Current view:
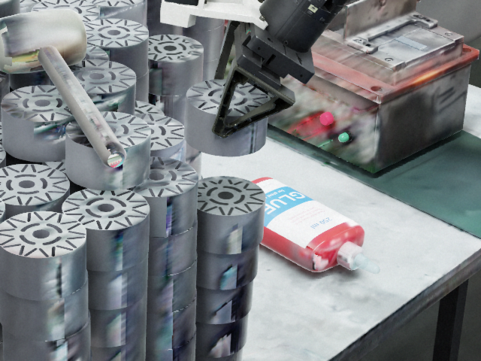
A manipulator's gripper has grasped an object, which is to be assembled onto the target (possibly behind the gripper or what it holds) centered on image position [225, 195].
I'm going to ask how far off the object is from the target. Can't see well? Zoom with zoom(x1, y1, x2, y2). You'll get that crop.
zoom(160, 100, 320, 260)
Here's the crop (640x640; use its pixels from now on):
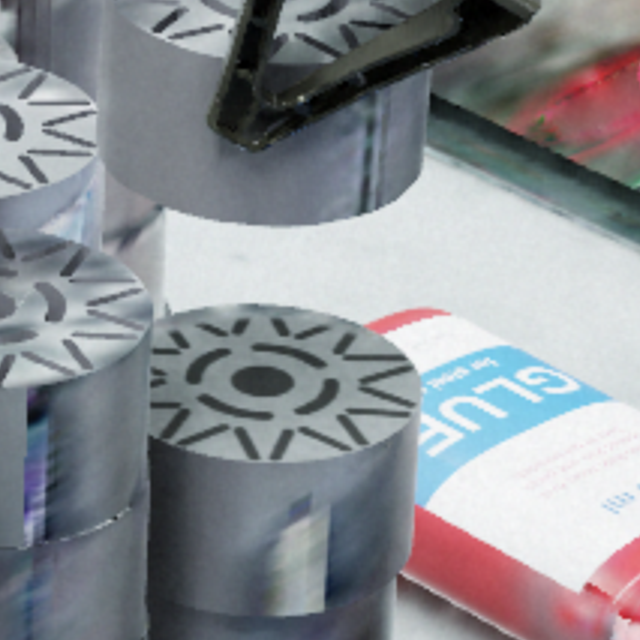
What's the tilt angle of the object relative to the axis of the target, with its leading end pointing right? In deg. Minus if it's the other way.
-1
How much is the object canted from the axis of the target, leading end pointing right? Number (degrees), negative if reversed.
-1
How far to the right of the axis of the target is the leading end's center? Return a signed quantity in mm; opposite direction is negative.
-3.4
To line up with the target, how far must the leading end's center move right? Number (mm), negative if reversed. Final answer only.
3.4
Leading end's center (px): [259, 148]
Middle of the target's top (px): [262, 381]
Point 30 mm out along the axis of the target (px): [268, 267]
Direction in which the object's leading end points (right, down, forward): [-0.07, 0.87, 0.48]
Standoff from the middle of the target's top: 60.3 mm
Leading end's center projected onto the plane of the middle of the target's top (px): [247, 379]
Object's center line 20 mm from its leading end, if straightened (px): [263, 70]
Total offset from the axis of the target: 3.4 mm
